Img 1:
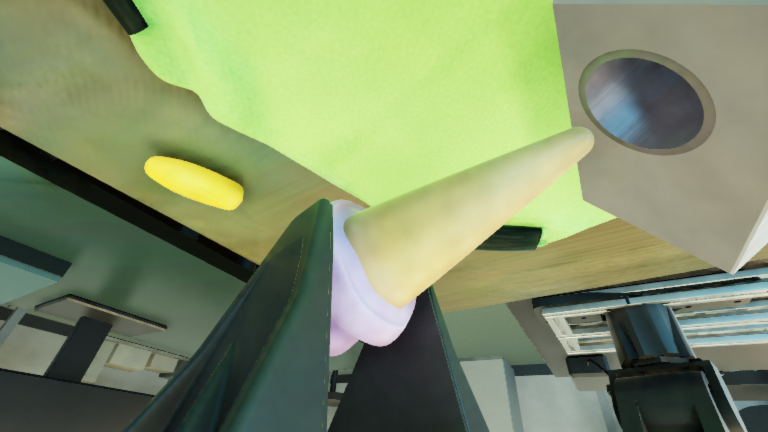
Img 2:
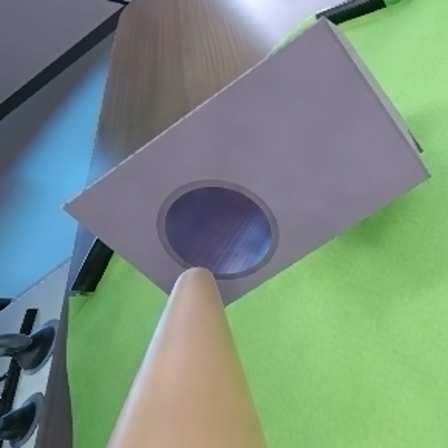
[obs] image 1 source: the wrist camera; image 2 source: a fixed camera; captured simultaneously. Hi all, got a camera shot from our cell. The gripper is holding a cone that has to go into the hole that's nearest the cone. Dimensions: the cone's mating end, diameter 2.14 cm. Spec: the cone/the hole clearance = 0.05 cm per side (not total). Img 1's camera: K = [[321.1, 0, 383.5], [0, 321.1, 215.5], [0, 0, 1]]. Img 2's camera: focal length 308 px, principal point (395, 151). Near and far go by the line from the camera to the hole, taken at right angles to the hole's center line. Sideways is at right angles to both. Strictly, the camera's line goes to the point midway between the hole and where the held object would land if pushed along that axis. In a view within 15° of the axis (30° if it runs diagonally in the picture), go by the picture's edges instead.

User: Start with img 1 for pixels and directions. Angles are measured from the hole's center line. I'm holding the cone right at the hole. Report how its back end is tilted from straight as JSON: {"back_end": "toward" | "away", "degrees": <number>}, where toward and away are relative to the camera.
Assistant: {"back_end": "away", "degrees": 21}
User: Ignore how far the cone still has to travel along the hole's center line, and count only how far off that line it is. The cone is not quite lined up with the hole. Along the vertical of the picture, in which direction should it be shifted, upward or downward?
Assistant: Downward
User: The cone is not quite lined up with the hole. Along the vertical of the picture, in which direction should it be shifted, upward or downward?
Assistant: Downward
